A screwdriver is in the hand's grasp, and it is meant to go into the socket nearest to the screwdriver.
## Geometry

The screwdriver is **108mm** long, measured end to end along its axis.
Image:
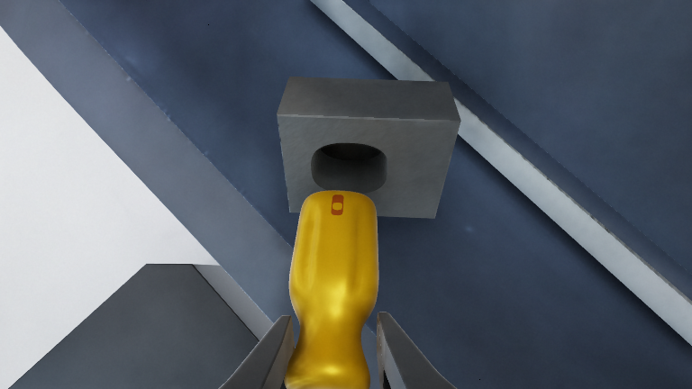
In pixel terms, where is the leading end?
(339, 207)
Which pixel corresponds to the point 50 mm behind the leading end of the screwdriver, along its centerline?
(329, 345)
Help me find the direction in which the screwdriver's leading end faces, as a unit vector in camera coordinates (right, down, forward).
[0.04, -0.73, 0.68]
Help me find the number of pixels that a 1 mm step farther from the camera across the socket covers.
2.1
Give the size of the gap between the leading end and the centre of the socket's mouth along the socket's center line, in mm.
10 mm
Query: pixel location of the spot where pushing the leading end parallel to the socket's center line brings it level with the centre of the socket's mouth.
(341, 188)
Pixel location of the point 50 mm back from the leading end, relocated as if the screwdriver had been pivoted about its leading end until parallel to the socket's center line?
(328, 341)
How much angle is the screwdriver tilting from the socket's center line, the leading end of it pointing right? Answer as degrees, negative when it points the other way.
0
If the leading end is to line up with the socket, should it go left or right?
Right
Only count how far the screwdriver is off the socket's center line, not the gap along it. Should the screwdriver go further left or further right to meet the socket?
right
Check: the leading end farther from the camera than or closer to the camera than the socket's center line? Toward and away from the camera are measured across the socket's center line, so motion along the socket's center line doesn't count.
Farther
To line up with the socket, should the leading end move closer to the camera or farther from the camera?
Closer
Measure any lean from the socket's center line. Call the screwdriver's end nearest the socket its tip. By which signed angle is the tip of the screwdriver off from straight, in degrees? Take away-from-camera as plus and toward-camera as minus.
-3°
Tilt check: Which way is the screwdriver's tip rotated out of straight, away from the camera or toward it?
The tip is rotated 3° toward the camera.
